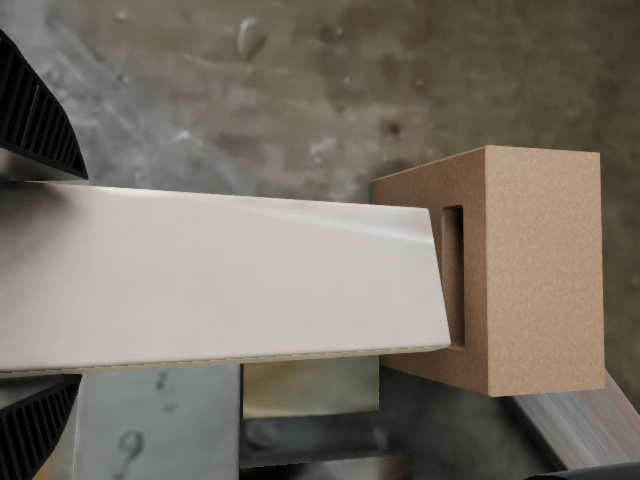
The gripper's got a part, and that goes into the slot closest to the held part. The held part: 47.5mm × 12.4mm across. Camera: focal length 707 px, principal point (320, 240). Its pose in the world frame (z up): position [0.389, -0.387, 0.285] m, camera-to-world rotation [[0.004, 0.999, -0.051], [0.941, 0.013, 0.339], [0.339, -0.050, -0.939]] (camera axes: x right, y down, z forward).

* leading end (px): (428, 279)
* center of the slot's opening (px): (452, 277)
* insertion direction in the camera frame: [0.94, 0.01, 0.34]
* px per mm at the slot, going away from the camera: 1.5
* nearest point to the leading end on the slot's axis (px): (425, 277)
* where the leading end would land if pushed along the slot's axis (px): (455, 278)
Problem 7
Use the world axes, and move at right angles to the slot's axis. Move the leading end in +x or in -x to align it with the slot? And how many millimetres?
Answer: -x, 1 mm
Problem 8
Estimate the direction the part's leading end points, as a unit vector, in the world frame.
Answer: [0.01, 0.98, -0.19]
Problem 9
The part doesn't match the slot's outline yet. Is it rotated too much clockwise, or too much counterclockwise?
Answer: It's rotated too much counterclockwise.
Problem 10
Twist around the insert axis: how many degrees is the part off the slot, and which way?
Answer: 14°, counterclockwise
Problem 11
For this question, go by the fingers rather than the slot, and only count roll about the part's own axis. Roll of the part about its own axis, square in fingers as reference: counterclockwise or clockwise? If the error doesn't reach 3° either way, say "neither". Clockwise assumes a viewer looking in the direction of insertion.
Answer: counterclockwise
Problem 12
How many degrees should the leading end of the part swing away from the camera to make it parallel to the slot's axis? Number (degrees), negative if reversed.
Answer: -11
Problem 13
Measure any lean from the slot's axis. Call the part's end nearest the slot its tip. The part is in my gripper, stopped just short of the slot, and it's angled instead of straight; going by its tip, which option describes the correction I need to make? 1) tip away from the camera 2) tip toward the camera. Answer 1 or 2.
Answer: 2
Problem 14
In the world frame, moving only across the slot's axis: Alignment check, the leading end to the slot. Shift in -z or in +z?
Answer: -z
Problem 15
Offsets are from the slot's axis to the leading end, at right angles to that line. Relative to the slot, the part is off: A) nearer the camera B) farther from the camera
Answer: A
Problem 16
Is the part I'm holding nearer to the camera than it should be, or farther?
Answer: It's nearer than it should be.
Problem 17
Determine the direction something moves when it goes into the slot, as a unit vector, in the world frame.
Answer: [0.00, 1.00, 0.00]
